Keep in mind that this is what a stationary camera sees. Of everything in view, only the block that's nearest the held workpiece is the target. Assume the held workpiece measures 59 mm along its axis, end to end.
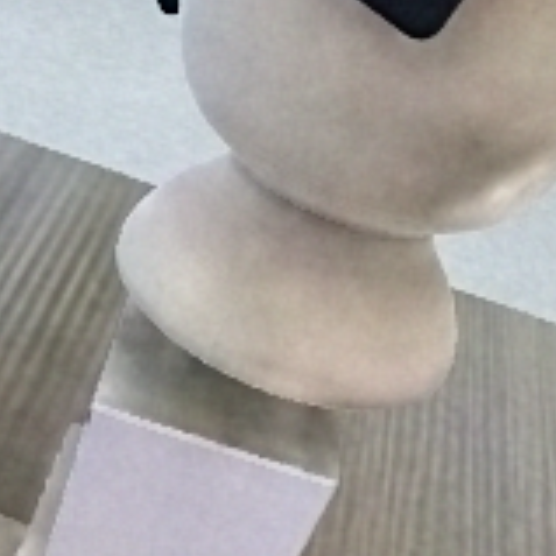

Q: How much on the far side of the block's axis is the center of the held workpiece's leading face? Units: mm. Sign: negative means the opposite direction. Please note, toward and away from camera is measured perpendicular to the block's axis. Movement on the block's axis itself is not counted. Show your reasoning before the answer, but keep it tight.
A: Leading end at (285, 300), block at (234, 364)
Gap along the axis ≈ 11.5 mm
Pushed straight on, it lands at (254, 373)
Its miss has a component of 0.8 px toward the camera
Scale that way ≈ 4.92 px/mm
Offset = 0.8 / 4.92 = 0.2 mm
So: -0.2
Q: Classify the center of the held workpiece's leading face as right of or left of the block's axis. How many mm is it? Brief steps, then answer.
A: Leading end at (285, 300), block at (234, 364)
Gap along the axis ≈ 11.5 mm
Pushed straight on, it lands at (254, 373)
Its miss has a component of 21.6 px right
Scale that way ≈ 8.21 px/mm
Offset = 21.6 / 8.21 = 2.6 mm
So: right, 2.6 mm
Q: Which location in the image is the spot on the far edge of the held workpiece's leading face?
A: (313, 231)
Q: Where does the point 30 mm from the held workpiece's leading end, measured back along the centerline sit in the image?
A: (383, 63)
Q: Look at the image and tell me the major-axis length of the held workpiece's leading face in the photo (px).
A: 352 px
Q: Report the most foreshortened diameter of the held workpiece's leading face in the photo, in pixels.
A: 169 px
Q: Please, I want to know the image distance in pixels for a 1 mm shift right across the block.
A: 8.2
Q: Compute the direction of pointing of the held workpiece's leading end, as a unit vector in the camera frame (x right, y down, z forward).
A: [-0.34, 0.79, 0.52]
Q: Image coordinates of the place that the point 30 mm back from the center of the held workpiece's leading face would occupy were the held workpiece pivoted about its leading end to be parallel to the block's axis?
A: (383, 72)
